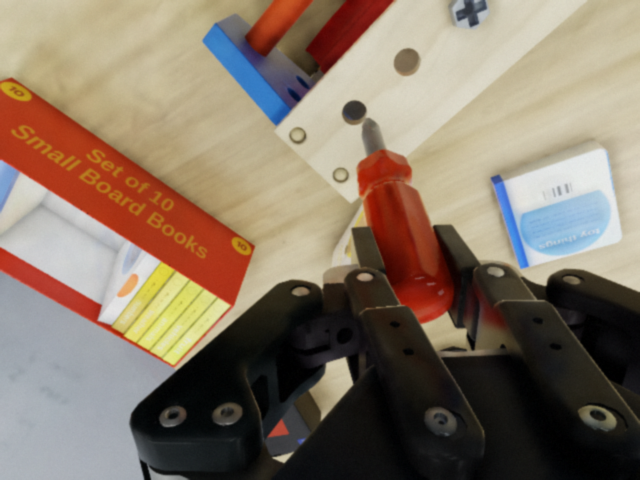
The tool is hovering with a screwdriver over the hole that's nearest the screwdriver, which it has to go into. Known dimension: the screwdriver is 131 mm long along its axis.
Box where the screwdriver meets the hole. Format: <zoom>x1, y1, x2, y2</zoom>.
<zoom>310, 50, 410, 150</zoom>
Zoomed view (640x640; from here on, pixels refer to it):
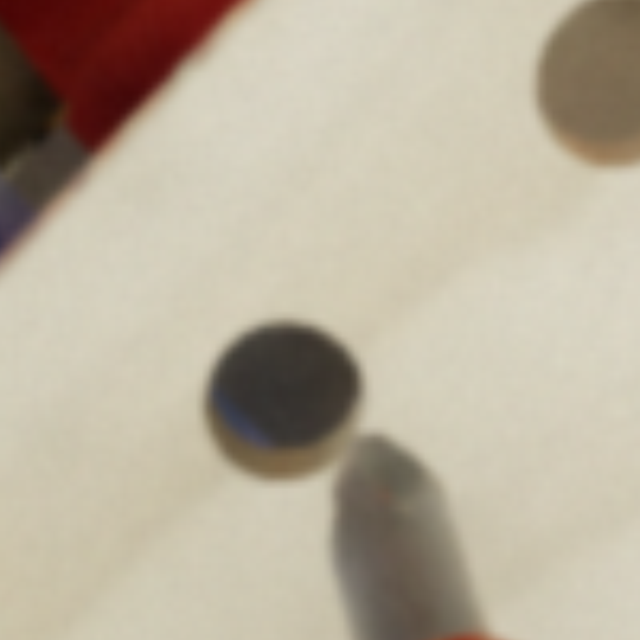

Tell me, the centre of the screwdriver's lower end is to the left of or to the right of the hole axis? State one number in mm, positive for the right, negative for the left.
7.3

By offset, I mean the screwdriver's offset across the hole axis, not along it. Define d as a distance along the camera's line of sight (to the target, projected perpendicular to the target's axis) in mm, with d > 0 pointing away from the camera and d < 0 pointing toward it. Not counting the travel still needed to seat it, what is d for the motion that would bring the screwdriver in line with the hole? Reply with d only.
4.4

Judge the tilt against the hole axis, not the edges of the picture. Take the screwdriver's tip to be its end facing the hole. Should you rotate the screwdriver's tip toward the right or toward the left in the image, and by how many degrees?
Toward the right, 6°

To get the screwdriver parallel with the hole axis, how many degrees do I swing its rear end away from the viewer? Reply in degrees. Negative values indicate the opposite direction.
-9

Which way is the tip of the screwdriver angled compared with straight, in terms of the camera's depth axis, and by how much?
Toward the camera, 9°
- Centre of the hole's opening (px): (285,402)
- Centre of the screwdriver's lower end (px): (368,453)
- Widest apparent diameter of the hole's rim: 159 px
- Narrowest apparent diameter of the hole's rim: 154 px
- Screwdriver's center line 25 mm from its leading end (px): (409,598)
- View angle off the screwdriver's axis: 27 degrees
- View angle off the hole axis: 16 degrees
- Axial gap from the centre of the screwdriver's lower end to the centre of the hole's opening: 30.0 mm
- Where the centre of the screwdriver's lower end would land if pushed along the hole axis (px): (364,352)
